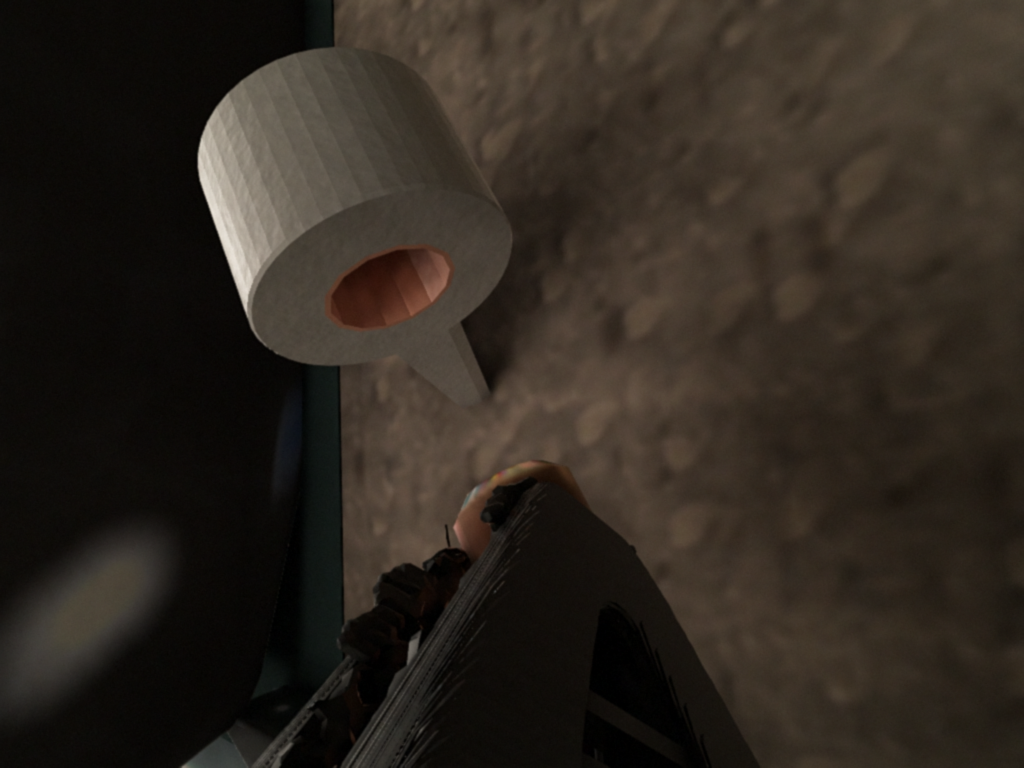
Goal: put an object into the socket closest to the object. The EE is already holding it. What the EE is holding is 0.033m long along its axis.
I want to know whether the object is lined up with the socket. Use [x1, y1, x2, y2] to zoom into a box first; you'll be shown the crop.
[270, 240, 690, 660]
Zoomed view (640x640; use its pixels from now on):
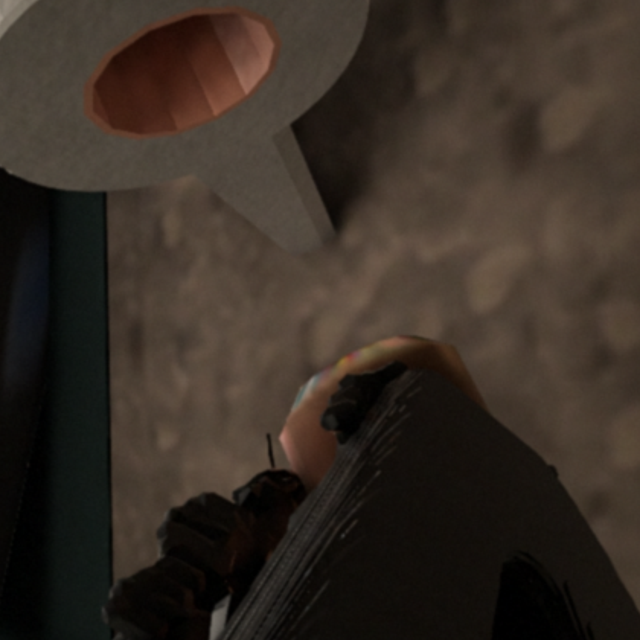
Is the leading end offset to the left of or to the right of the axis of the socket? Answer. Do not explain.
Right
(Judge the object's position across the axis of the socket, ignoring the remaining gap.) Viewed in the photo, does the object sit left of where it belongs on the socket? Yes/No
No
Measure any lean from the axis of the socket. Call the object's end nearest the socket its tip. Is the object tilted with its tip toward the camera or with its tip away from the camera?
It's tilted 4.8° with its tip away from the camera.
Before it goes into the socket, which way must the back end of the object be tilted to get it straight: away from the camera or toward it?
The back end must be tilted 4.8° away from the camera.
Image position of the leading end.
(358, 370)
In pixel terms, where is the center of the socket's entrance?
(185, 77)
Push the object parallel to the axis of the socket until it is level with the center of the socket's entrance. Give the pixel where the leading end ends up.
(213, 65)
